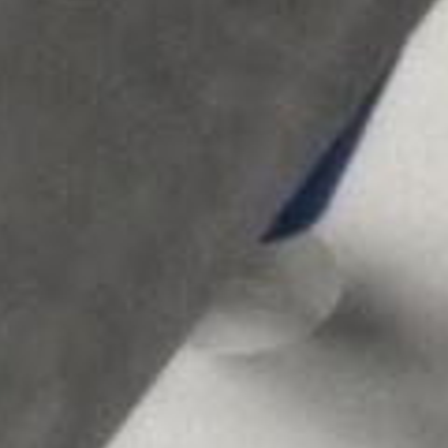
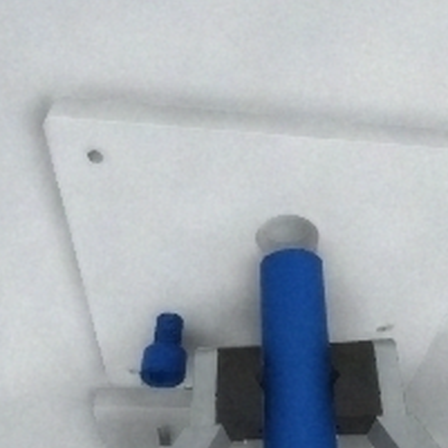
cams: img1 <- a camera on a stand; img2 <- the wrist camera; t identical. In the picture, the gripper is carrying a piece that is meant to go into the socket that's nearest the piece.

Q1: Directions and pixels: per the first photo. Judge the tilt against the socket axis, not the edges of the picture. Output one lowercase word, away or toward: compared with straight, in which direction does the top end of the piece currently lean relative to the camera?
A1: toward
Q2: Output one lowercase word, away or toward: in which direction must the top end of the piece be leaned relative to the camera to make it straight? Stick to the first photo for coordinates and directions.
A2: away
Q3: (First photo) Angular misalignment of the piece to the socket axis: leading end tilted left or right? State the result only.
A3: Left
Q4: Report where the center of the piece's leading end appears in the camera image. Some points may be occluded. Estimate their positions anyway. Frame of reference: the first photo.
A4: (225, 160)
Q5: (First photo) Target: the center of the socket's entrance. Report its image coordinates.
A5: (224, 272)
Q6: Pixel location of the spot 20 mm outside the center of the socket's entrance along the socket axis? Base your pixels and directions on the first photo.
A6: (241, 47)
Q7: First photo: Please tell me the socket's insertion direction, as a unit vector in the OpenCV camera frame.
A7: [-0.07, 0.69, 0.72]
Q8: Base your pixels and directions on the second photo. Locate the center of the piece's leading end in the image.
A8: (291, 263)
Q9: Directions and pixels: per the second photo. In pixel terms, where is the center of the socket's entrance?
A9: (287, 239)
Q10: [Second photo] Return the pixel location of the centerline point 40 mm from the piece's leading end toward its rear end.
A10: (299, 426)
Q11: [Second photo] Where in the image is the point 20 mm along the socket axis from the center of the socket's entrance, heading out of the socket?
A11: (290, 297)
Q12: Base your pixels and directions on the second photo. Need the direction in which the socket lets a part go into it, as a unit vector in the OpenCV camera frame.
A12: [-0.06, -0.73, 0.68]
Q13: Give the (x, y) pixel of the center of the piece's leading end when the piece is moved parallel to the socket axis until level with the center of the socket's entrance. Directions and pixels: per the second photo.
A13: (289, 236)
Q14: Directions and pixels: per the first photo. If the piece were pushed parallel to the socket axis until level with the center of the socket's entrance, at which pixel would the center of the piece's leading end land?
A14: (217, 264)
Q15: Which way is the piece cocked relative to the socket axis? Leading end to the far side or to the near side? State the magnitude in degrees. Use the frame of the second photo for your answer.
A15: Near side, 15°
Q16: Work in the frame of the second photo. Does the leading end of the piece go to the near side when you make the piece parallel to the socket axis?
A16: No
